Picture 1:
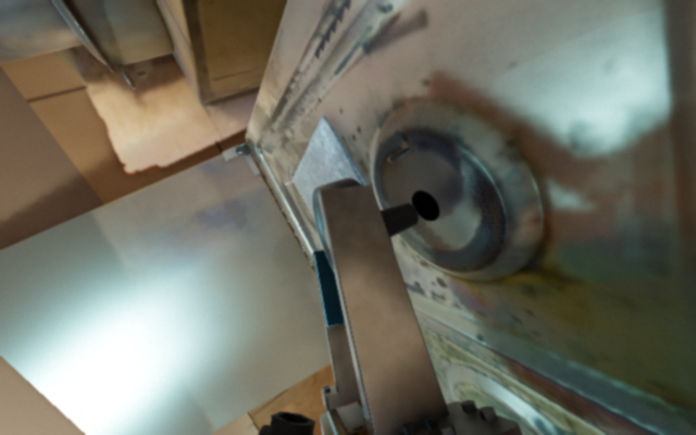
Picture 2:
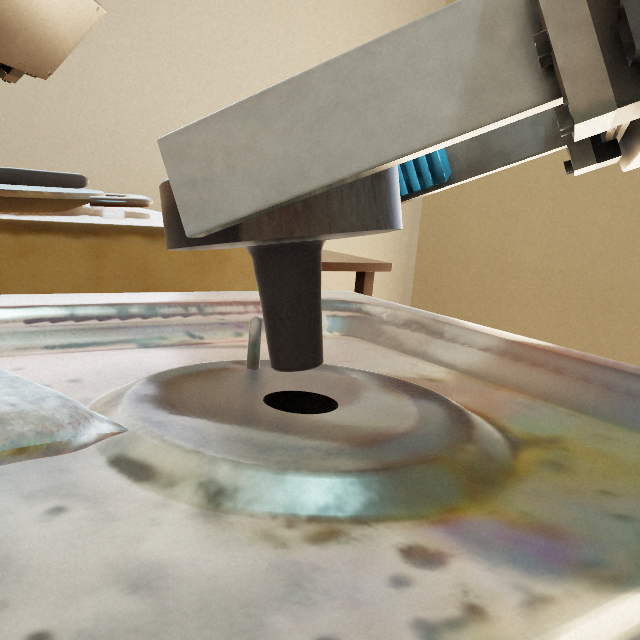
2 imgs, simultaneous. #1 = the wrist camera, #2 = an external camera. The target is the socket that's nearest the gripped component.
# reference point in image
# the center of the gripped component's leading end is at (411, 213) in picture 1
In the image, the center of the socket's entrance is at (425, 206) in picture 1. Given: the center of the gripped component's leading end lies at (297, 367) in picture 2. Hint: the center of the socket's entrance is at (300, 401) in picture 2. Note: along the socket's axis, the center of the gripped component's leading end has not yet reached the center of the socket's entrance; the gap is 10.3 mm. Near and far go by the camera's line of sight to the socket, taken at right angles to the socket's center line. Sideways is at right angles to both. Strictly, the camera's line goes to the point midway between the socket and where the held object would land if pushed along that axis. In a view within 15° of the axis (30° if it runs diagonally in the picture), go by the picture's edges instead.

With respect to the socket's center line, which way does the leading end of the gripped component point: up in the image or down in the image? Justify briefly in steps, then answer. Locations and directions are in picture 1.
Leading end at (411, 213)
10 mm back along its center line: (397, 219)
If it were straight, that would be at (399, 221)
The difference has a component of 3.2 px up in the image
At about 1.68 px/mm, that's 3.2 / 1.68 = 1.9 mm
Its back end leans asin(1.9 / 10) = 11° that way, so its leading end points down in the image
Answer: Down

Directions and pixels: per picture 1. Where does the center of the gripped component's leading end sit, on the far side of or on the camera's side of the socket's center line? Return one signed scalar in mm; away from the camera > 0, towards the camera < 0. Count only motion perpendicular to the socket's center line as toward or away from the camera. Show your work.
Picture 1: leading end at (411, 213), socket at (425, 206)
Picture 2: leading end at (297, 367), socket at (300, 401)
Let g be the gap along the axis, d the offset away from picture 1's camera, and s the offset downward in picture 1
s ≈ -0.9 mm
In picture 1 it looks 9.3 mm out along the axis: 0.78 g + 0.63 d = 9.3
In picture 2 it looks 9.4 mm out along the axis: 0.95 g - 0.26 d - 0.15 s = 9.4
Solving: g = 10.3 mm, d = 2.0 mm
Answer: 2.0
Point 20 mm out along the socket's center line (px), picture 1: (402, 221)
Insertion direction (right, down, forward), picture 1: [0.79, -0.48, 0.39]
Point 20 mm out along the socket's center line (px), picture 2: (306, 332)
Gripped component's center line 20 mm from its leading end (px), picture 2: (290, 295)
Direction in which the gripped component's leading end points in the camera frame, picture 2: [0.09, 0.99, 0.11]
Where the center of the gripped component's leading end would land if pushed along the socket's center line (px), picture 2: (294, 402)
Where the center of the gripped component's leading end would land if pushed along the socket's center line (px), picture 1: (422, 206)

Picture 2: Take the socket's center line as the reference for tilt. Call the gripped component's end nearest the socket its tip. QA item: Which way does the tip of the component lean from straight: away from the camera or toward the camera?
The tip leans 5° toward the camera.

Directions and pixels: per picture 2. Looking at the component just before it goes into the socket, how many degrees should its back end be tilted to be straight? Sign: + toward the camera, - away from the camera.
+5°
